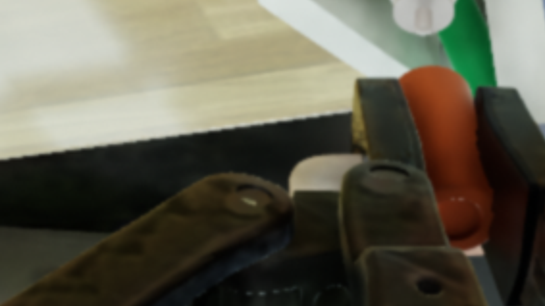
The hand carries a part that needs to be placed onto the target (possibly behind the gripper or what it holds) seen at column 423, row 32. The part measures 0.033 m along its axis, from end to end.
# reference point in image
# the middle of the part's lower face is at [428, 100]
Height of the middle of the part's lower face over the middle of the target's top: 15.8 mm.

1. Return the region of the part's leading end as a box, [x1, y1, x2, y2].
[386, 64, 471, 134]

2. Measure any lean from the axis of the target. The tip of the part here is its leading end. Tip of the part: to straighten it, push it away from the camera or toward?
Toward

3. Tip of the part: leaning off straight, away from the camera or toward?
Away

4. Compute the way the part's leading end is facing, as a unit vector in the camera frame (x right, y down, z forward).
[0.02, -0.54, 0.84]

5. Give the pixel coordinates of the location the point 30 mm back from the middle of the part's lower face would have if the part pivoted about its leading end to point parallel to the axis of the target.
[436, 249]

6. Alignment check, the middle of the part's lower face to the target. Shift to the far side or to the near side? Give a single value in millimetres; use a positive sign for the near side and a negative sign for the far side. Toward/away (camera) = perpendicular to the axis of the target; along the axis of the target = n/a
0.3

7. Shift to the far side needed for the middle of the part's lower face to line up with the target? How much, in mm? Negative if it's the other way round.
-0.3

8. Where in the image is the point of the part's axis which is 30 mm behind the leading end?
[452, 208]

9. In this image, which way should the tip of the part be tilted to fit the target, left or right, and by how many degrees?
Right, 5 degrees

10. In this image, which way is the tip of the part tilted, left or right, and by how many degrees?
Left, 5 degrees

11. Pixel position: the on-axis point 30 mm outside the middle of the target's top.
[430, 166]

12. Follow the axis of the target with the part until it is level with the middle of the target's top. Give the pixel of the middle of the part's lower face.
[425, 33]

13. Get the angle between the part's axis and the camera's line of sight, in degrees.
36°

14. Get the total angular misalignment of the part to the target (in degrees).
22°
